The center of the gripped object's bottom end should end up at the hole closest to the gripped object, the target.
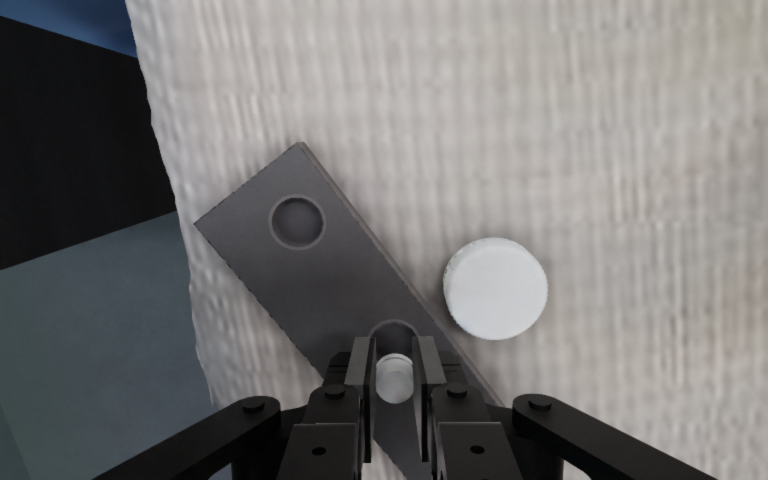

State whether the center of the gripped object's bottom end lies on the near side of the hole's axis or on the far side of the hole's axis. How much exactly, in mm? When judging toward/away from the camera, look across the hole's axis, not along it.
far side, 2.8 mm

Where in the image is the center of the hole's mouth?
x=393, y=344

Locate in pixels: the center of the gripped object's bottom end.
x=395, y=371

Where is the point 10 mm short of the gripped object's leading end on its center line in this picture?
x=395, y=387

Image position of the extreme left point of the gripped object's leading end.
x=374, y=371

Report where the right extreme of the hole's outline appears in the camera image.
x=418, y=344

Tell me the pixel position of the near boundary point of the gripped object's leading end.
x=394, y=353

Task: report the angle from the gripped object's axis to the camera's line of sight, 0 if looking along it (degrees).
29°

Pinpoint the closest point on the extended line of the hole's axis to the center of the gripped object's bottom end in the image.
x=393, y=364

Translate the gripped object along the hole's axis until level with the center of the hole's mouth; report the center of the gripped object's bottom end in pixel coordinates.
x=394, y=351
